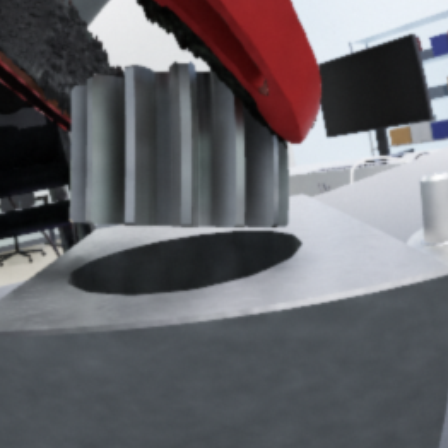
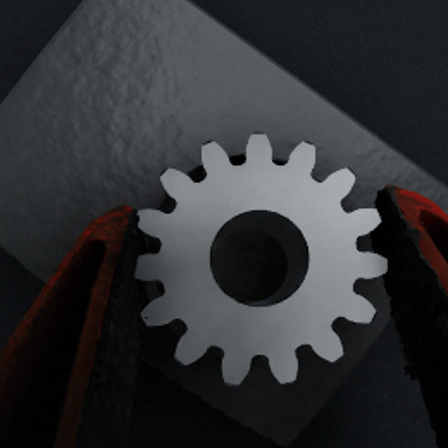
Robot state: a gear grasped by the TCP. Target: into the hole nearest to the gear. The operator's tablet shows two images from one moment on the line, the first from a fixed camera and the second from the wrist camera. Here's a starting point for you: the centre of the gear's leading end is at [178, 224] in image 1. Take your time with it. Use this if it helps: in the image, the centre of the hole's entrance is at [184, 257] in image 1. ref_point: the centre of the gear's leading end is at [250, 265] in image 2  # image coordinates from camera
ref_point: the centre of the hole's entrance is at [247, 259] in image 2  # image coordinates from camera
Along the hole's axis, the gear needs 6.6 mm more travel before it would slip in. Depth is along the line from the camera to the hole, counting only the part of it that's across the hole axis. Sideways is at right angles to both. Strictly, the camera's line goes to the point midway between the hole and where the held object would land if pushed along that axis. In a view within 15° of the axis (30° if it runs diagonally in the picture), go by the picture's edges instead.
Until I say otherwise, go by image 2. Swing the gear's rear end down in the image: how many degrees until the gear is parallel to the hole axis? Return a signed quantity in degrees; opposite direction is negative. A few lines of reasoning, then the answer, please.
Leading end at [250, 265]
20 mm back along its center line: [257, 260]
If it were straight, that would be at [257, 286]
The difference has a component of 25.6 px up in the image
At about 5.73 px/mm, that's 25.6 / 5.73 = 4.5 mm
Its rear end leans asin(4.5 / 20) = 13° that way, so its leading end points down in the image
So: +13
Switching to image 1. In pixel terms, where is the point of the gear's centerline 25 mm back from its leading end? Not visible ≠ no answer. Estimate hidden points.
[178, 95]
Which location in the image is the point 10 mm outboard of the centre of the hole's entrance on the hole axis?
[176, 206]
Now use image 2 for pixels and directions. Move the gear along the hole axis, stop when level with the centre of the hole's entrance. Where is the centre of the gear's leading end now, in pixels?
[248, 260]
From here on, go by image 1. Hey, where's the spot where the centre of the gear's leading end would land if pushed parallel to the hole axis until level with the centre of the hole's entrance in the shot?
[183, 257]
